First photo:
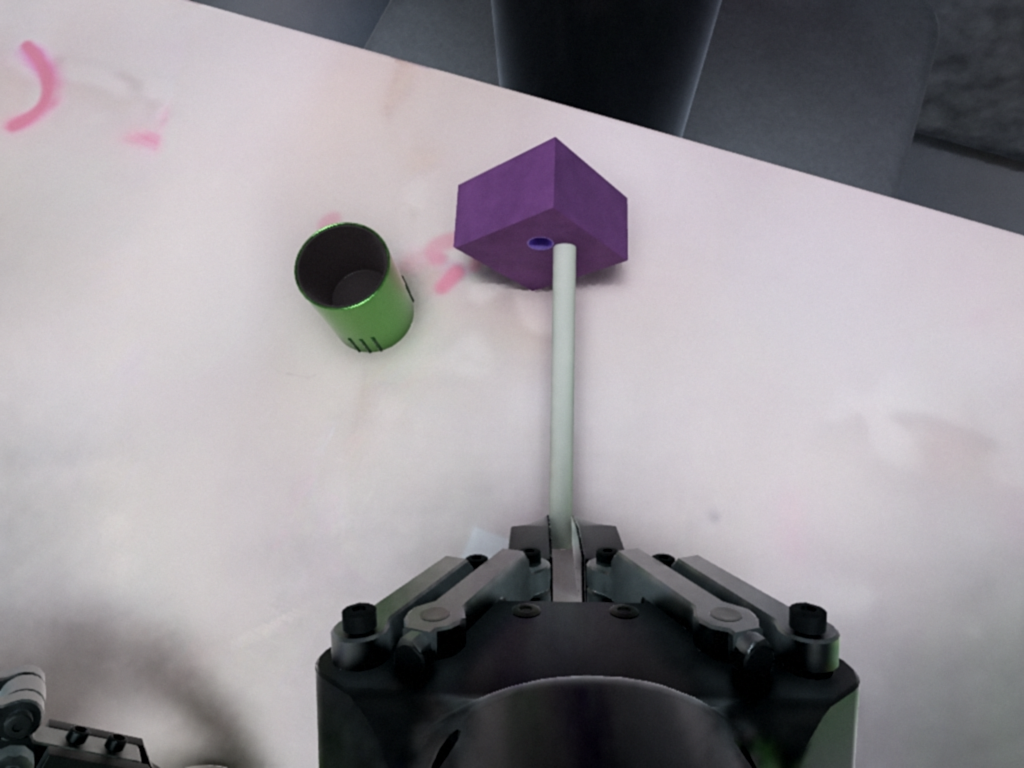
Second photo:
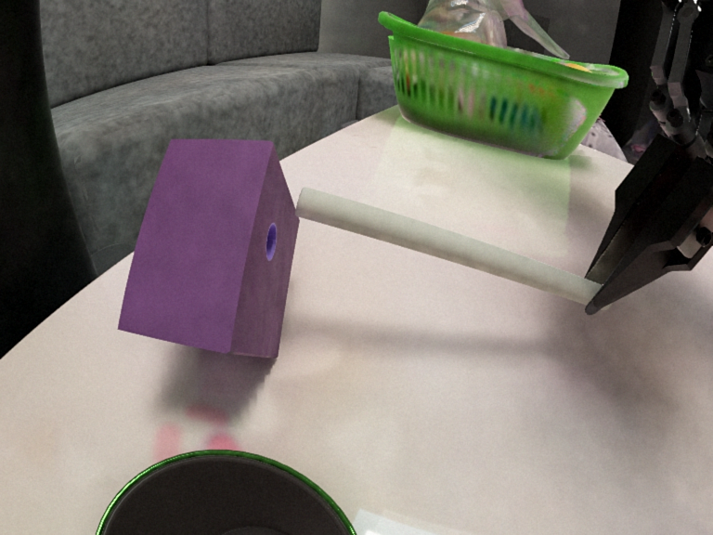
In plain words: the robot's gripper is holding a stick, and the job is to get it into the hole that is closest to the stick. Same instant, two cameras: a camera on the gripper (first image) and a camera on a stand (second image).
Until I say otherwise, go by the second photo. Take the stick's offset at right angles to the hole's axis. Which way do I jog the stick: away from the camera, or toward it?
toward
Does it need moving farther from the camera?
No.
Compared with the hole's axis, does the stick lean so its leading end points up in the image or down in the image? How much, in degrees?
Up, 10°
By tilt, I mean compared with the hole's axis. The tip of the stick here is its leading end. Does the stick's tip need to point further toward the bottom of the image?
Yes
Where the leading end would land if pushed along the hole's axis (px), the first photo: (565, 233)
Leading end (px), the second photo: (298, 201)
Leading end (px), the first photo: (564, 246)
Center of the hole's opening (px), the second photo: (271, 241)
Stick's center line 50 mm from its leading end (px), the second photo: (476, 254)
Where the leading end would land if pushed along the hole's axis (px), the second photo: (279, 199)
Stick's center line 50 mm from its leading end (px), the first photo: (562, 388)
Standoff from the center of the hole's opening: 5.1 mm
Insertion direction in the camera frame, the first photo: [0.04, -0.95, 0.29]
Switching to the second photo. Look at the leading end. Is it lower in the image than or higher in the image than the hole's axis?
Higher
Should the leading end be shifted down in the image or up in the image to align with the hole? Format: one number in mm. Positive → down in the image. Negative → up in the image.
10.9
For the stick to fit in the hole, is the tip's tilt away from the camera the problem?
No
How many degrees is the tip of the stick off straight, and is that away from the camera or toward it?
6°, toward the camera
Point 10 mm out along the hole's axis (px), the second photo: (310, 246)
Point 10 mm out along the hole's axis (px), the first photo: (539, 268)
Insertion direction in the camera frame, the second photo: [-0.99, -0.12, 0.02]
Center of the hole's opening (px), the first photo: (540, 243)
